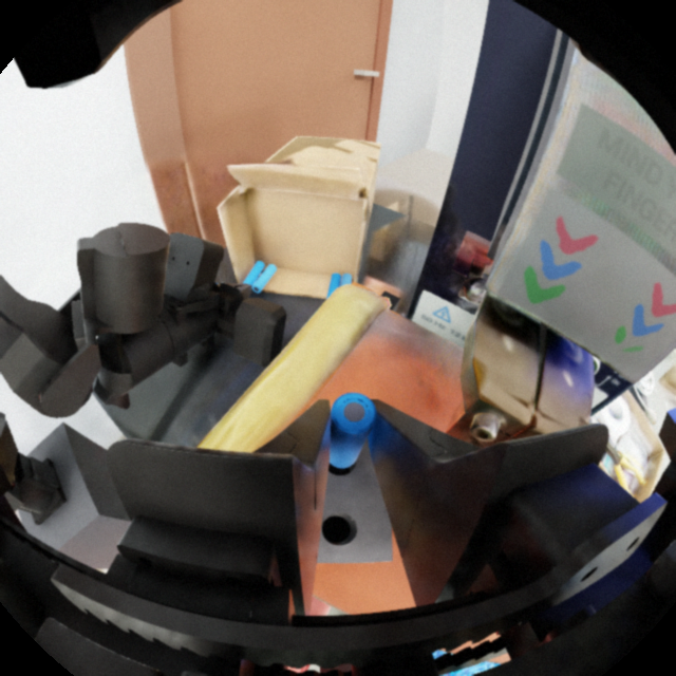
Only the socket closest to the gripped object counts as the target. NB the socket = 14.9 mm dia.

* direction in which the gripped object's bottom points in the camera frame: [-0.06, 0.61, 0.79]
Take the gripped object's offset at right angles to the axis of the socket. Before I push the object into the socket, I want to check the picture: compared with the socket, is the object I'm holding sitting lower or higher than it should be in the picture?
higher
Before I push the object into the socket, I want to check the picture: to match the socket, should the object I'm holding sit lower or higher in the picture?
lower
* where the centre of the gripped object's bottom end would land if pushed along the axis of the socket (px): (341, 454)
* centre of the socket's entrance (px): (339, 459)
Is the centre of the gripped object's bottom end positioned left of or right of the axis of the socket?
right
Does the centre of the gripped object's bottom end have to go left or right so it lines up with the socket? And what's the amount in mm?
left, 1 mm
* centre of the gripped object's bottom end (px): (341, 453)
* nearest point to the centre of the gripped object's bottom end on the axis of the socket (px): (339, 459)
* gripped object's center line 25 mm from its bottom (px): (346, 437)
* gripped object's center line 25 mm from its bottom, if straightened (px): (346, 437)
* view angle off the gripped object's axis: 15.6°
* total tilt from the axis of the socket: 0.3°
